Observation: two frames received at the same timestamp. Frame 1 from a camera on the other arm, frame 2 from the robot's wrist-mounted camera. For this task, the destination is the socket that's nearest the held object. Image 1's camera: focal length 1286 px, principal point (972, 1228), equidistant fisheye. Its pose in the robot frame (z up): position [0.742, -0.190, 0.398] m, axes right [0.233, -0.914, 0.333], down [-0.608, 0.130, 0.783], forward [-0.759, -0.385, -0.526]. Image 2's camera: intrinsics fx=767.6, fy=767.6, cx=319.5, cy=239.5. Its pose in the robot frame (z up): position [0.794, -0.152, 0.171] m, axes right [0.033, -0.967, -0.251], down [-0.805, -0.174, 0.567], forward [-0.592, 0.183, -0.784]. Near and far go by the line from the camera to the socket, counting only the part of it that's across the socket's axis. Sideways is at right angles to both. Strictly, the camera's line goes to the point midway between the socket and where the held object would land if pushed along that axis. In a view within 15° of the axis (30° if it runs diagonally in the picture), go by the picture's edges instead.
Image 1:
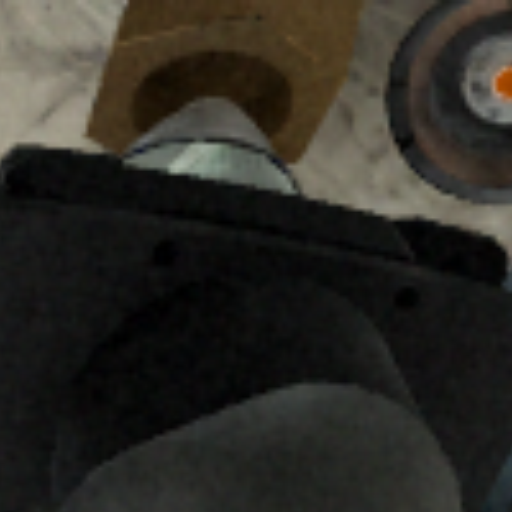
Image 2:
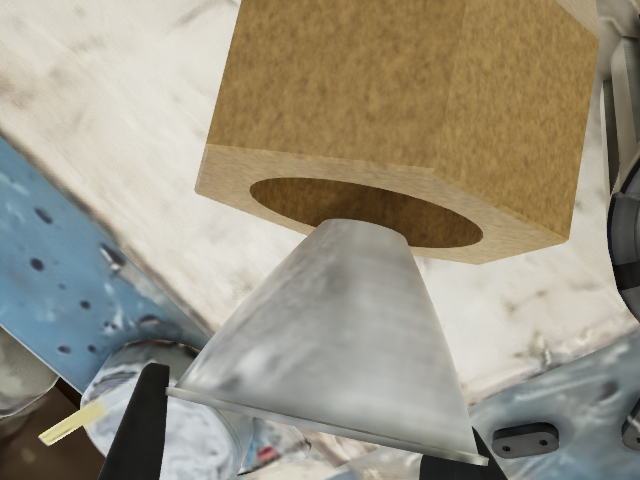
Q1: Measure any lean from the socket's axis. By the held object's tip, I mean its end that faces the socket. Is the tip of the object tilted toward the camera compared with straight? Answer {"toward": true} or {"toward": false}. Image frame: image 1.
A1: {"toward": false}
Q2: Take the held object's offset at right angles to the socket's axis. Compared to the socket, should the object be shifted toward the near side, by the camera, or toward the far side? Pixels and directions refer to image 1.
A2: Toward the near side, 1.6 mm.
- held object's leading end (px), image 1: (210, 117)
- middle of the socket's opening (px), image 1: (211, 106)
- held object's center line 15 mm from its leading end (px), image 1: (200, 163)
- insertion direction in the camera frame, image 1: [-0.09, -0.99, -0.12]
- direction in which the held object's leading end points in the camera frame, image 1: [-0.10, -0.99, -0.09]
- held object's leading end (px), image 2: (363, 232)
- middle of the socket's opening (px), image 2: (364, 216)
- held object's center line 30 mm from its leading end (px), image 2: (324, 421)
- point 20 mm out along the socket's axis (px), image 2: (338, 341)
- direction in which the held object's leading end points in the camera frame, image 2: [0.21, -0.95, 0.21]
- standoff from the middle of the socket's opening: 2.2 mm
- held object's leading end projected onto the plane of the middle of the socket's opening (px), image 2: (366, 219)
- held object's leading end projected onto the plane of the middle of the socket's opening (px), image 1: (212, 111)
